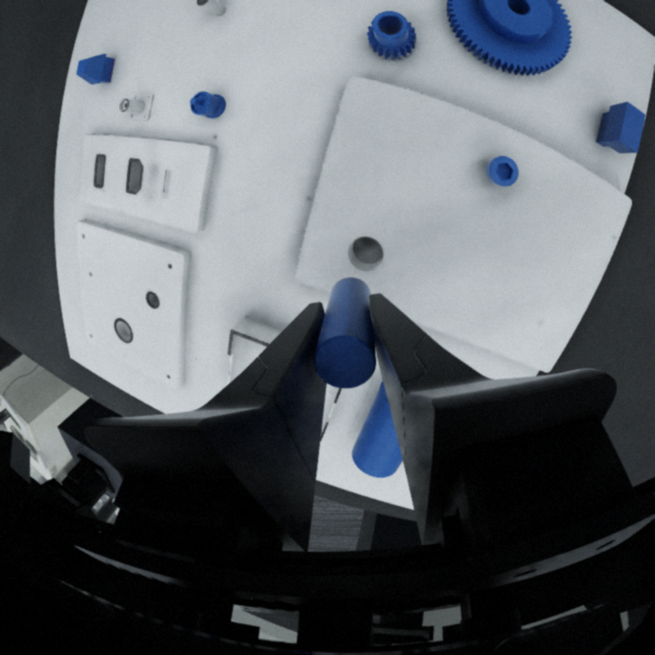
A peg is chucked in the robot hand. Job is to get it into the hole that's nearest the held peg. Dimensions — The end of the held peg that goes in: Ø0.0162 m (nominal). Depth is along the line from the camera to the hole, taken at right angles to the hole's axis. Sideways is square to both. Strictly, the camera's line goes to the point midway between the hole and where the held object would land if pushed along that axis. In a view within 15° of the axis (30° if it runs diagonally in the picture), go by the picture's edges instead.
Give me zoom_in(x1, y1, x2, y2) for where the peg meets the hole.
zoom_in(260, 220, 440, 400)
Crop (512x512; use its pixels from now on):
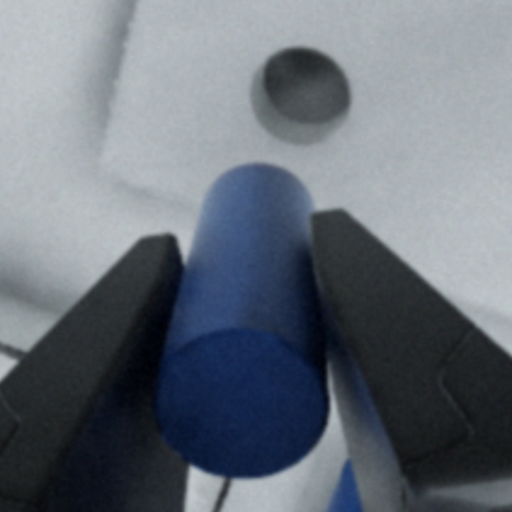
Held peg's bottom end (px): (258, 217)
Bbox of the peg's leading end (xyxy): [199, 161, 316, 270]
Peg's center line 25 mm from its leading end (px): (254, 292)
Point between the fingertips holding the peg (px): (239, 263)
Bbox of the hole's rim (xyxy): [250, 47, 350, 145]
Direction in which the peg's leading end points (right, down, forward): [0.08, -0.43, 0.90]

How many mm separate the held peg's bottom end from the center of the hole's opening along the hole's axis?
Can't tell exactly when looking along the axis: probably 29 to 46 mm. A side view would help.
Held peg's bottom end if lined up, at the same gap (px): (269, 152)
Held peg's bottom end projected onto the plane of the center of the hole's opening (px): (290, 150)
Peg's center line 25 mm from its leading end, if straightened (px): (221, 293)

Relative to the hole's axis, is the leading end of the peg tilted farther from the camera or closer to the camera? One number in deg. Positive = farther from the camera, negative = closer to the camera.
4.3

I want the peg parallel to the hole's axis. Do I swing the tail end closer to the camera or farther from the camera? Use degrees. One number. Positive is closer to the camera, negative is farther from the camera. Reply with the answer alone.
-4.3

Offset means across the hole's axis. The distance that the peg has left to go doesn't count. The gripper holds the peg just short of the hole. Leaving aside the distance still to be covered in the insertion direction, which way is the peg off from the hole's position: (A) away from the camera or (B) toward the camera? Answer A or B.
A

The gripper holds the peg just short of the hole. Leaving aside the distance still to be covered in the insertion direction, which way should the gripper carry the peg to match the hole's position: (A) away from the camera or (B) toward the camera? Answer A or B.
B

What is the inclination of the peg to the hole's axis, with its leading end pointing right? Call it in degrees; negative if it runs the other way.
-7.6

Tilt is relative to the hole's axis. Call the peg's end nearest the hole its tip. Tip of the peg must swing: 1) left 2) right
2

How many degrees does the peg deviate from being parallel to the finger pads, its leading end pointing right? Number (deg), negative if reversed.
-0.2
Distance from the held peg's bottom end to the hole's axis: 9.6 mm
